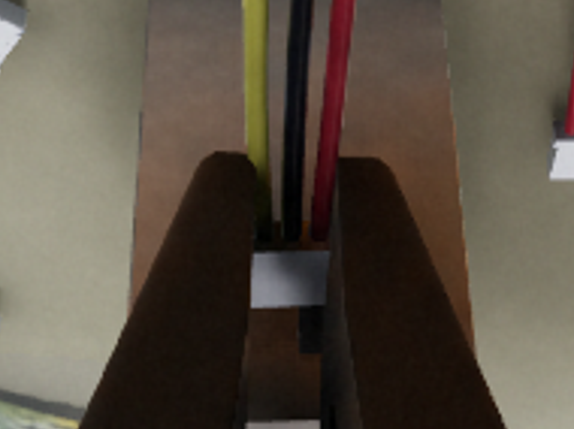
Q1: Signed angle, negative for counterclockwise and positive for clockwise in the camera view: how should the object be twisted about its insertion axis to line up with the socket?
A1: 3.8°
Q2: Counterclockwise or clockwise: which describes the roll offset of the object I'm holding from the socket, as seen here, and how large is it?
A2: Counterclockwise, 3.8°.
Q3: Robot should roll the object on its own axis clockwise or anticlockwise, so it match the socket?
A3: clockwise
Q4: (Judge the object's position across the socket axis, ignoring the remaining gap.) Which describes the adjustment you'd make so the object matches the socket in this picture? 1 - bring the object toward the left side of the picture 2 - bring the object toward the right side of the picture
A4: 2
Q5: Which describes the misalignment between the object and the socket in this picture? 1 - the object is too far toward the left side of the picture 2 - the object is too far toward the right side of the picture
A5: 1
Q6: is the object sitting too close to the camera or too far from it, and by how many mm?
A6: too close to the camera, 1.4 mm
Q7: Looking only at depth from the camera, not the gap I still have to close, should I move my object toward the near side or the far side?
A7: Toward the far side.
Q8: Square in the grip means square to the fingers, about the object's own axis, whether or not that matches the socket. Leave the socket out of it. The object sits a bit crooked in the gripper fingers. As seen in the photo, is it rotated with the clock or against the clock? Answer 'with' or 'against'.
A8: against
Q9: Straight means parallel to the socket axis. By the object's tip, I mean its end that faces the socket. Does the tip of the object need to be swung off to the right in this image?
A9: Yes.
